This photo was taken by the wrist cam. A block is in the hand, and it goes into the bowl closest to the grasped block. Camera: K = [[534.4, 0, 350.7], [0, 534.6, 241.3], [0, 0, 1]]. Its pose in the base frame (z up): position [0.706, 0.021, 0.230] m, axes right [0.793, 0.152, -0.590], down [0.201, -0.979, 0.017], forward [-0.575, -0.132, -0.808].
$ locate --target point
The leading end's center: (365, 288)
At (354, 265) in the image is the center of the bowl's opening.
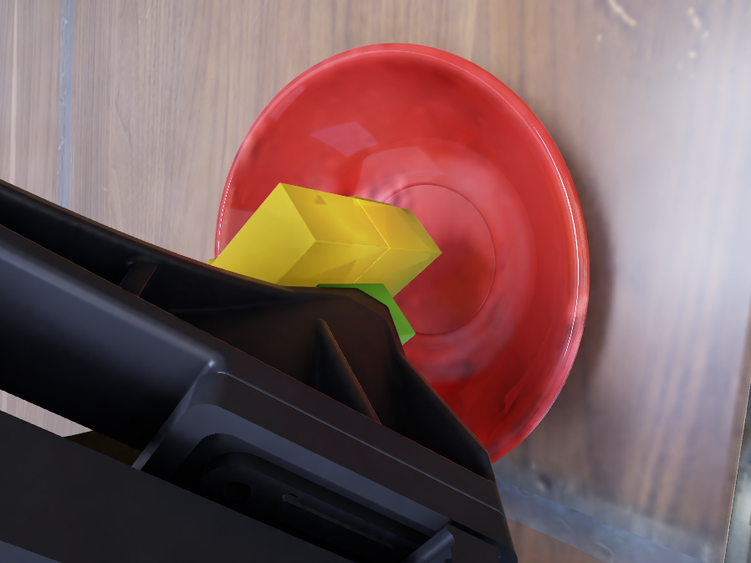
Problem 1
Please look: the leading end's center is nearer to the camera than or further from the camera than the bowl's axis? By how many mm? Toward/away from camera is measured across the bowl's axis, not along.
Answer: Nearer, 6.1 mm
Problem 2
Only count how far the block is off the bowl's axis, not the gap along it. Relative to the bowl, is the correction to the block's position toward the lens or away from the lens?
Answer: Away from the lens
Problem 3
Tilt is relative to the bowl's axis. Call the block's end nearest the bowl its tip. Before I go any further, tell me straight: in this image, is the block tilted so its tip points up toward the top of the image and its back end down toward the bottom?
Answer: No
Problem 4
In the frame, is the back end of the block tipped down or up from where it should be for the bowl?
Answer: up
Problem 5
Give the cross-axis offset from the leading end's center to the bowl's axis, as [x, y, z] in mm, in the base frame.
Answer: [-8.7, 6.3, 0.0]
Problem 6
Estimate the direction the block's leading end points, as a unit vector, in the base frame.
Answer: [0.03, -0.07, -1.00]
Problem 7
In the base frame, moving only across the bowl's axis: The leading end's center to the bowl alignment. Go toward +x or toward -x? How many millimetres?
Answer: -x, 8.7 mm
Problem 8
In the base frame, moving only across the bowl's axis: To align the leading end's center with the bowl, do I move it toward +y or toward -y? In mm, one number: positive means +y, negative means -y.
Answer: +6.3
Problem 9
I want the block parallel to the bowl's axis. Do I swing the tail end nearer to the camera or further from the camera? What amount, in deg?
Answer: 0°
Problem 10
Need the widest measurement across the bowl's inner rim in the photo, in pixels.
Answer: 423 px
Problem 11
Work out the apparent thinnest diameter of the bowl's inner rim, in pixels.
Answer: 349 px
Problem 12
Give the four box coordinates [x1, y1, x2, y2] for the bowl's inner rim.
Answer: [218, 54, 567, 475]
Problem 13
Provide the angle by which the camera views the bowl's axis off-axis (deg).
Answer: 36°
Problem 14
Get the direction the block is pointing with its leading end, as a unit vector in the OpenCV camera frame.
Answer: [0.60, 0.06, 0.80]
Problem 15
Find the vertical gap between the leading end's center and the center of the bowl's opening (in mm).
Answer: 3.7 mm
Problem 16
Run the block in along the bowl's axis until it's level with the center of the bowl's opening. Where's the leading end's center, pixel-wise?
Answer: (370, 287)
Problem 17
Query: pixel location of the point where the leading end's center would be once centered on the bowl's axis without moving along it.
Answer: (348, 266)
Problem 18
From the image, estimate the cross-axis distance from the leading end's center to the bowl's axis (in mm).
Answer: 10.8 mm
